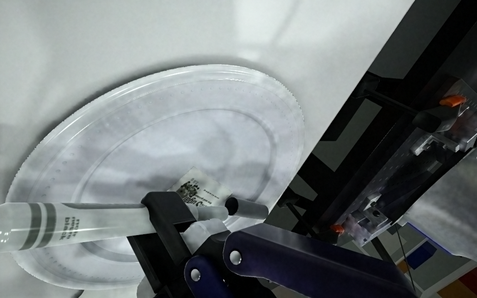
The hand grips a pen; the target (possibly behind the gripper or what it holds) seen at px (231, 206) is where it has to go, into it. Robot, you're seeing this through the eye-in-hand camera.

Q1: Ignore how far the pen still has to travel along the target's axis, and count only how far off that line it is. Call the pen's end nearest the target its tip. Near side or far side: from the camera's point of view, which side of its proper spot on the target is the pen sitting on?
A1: Near side
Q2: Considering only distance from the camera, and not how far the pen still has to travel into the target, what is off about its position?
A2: It is too close to the camera
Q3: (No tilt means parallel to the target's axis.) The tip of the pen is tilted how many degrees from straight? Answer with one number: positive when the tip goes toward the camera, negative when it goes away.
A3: -9.8°
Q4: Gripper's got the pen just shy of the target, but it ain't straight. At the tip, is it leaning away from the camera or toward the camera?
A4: Away
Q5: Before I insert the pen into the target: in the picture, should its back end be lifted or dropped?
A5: Lifted
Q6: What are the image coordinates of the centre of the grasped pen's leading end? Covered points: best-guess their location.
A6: (222, 213)
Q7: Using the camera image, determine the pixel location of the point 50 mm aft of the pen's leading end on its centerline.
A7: (172, 216)
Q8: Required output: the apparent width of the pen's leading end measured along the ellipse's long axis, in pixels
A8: 15 px
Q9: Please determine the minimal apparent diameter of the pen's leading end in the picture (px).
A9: 12 px
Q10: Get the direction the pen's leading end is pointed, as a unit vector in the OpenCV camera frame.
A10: [0.49, 0.21, 0.85]
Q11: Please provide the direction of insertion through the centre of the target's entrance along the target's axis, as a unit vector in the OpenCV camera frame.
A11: [0.62, 0.31, 0.73]
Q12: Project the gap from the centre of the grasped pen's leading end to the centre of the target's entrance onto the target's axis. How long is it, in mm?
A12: 12 mm
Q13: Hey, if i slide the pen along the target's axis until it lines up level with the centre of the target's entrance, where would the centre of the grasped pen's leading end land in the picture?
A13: (232, 215)
